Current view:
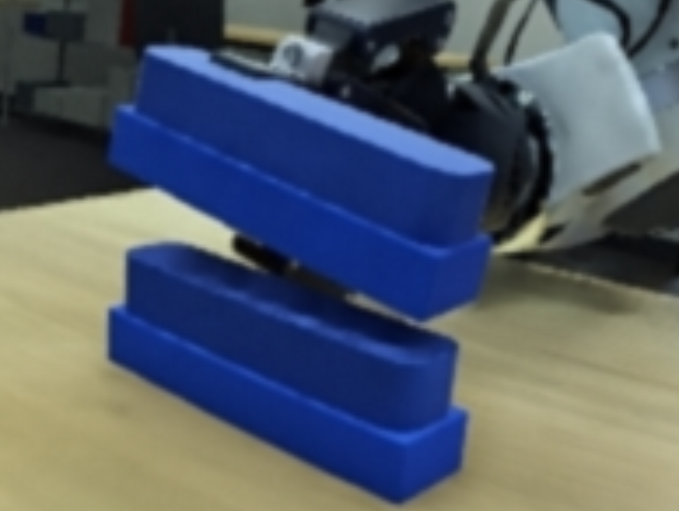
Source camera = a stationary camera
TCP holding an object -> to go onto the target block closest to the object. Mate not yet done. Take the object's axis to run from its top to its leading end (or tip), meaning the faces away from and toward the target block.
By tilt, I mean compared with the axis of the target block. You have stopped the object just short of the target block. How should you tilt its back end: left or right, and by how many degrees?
Left, 7°

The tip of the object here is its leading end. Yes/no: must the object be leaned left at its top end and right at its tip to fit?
yes

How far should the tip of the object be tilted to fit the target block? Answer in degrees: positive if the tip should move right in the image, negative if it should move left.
+7°

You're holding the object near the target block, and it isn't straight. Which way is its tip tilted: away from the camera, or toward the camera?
away

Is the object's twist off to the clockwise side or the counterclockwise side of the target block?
counterclockwise

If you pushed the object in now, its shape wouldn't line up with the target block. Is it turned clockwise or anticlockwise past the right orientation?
It's turned anticlockwise past it.

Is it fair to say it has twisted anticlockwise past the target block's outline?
Yes
